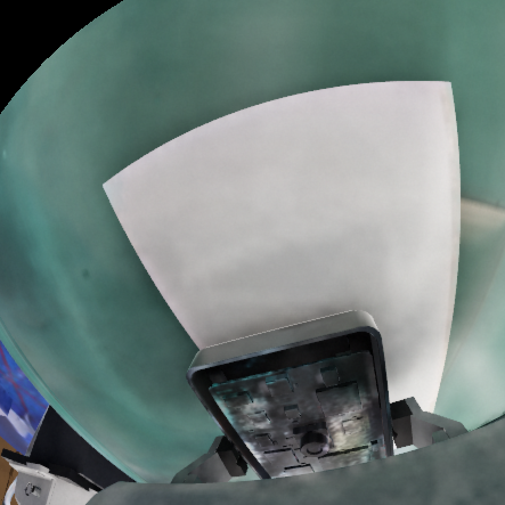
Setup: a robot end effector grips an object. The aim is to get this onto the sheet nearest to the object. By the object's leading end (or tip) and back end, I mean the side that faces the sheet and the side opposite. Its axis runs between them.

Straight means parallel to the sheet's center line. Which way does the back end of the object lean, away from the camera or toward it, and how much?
Toward the camera, 11 degrees.

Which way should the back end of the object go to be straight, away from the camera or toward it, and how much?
Away from the camera, 11 degrees.

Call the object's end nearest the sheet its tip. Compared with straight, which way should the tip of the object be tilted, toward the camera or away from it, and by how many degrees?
Toward the camera, 11°

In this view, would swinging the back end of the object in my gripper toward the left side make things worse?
Yes

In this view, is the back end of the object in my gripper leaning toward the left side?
Yes

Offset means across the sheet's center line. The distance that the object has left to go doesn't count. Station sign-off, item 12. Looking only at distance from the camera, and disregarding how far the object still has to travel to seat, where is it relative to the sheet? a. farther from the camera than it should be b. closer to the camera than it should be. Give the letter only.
a

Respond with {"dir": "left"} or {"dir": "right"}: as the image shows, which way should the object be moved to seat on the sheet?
{"dir": "right"}
